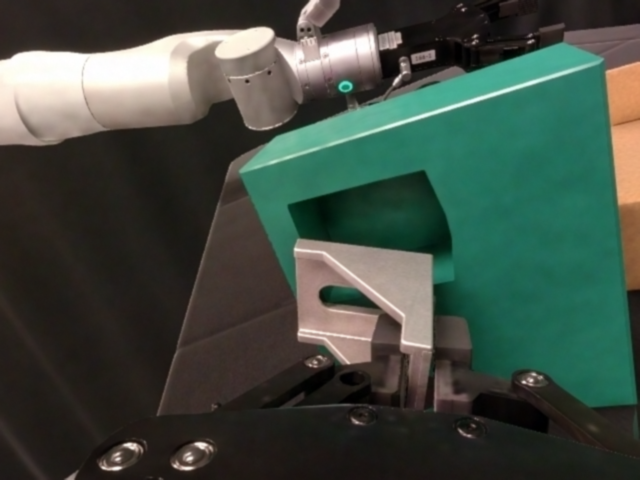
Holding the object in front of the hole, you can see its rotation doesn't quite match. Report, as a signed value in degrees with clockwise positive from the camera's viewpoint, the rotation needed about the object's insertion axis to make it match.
-20 degrees
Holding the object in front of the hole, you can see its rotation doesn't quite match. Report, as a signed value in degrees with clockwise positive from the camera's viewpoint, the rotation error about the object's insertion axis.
+20 degrees
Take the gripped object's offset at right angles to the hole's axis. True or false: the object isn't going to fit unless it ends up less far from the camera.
True
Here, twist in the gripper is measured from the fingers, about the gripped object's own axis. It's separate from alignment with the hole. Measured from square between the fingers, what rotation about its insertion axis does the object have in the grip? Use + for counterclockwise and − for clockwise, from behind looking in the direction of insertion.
-5°
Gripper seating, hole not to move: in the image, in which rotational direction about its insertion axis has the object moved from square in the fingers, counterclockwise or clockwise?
Clockwise
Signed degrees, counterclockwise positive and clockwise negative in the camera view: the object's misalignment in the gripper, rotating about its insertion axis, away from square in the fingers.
-5°
